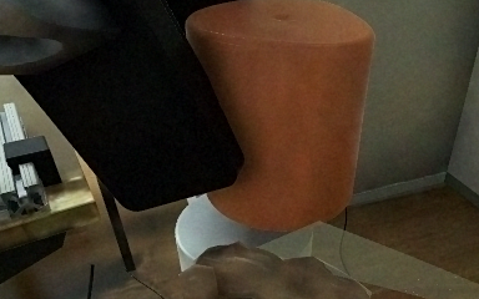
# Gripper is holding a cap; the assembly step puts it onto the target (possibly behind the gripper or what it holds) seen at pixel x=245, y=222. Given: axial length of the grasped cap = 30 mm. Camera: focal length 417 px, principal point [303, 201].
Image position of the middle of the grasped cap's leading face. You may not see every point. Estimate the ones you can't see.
[279, 183]
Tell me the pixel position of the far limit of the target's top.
[247, 183]
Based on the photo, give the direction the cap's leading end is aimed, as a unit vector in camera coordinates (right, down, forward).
[-0.06, 0.79, 0.62]
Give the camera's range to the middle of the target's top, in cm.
8.3 cm
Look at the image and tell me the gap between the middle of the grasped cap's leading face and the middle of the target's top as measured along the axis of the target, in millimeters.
8.4 mm
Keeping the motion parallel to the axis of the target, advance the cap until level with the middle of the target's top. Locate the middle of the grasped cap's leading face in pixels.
[279, 217]
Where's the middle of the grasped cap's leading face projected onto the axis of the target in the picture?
[243, 188]
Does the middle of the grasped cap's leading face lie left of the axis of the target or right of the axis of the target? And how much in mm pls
right, 6.7 mm
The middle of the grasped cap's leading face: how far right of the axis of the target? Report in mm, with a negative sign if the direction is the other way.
6.7
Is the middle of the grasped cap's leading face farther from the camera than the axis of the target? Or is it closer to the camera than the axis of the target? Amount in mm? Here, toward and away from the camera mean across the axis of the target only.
farther, 1.6 mm
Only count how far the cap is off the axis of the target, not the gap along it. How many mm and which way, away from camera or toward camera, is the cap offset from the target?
1.6 mm away from the camera.
